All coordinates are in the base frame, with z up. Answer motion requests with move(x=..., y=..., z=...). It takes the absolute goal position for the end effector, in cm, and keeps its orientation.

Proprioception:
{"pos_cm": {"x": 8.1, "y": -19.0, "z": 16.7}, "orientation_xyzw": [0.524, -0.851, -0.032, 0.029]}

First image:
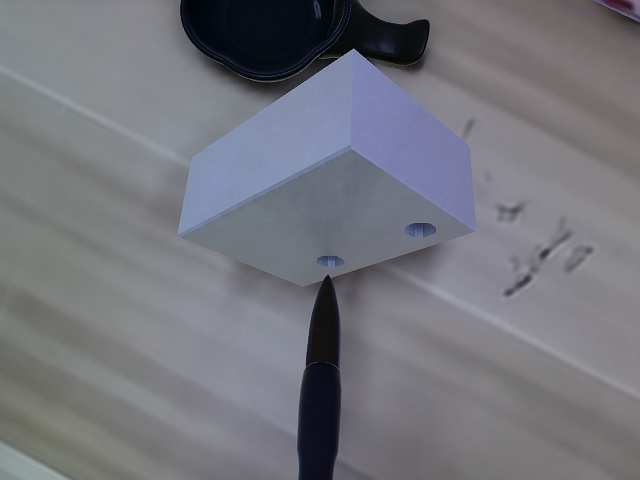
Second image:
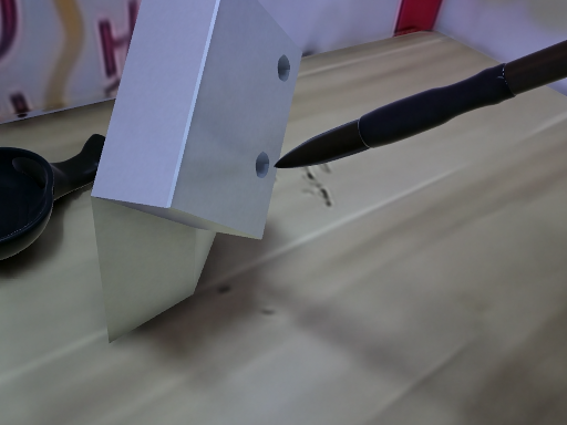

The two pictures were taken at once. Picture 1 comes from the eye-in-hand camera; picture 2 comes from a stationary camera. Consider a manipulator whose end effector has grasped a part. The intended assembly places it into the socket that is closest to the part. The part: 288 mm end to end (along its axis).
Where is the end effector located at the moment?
{"x": 8.1, "y": -19.0, "z": 16.7}
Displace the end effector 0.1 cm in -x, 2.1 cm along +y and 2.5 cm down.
move(x=8.0, y=-16.9, z=14.2)
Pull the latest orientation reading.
[0.524, -0.851, -0.032, 0.029]
